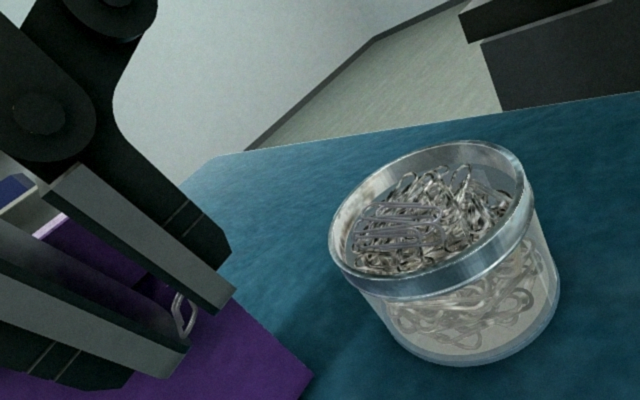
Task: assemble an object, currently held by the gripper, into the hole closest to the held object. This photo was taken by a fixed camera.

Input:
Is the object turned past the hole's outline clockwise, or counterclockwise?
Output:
counterclockwise
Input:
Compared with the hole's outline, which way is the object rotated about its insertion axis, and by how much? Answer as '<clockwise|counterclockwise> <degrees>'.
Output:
counterclockwise 20
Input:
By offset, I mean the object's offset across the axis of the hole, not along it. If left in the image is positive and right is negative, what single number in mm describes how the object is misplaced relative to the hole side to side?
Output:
-6 mm
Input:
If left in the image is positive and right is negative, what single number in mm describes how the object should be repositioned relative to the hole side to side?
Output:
+6 mm
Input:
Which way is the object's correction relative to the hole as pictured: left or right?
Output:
Left
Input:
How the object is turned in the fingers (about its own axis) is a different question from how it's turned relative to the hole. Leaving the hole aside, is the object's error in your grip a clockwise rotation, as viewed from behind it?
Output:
No
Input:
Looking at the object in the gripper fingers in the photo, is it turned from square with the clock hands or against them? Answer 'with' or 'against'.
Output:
against
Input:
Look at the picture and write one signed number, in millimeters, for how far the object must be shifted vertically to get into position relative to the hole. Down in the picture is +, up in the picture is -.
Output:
-3 mm
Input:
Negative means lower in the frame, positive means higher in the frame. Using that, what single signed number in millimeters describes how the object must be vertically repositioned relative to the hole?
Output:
+3 mm
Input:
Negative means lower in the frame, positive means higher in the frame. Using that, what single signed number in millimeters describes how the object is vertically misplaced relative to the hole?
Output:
-3 mm
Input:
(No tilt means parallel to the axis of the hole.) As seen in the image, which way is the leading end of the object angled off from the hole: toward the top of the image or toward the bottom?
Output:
bottom
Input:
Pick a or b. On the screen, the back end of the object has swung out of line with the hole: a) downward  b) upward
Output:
b
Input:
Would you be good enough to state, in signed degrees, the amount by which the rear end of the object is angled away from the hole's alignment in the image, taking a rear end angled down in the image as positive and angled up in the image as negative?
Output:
-6°
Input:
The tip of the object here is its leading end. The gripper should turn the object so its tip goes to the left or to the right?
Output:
So the tip goes to the left.
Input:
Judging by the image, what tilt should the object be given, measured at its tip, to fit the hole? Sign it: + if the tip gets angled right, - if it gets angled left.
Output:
-8°
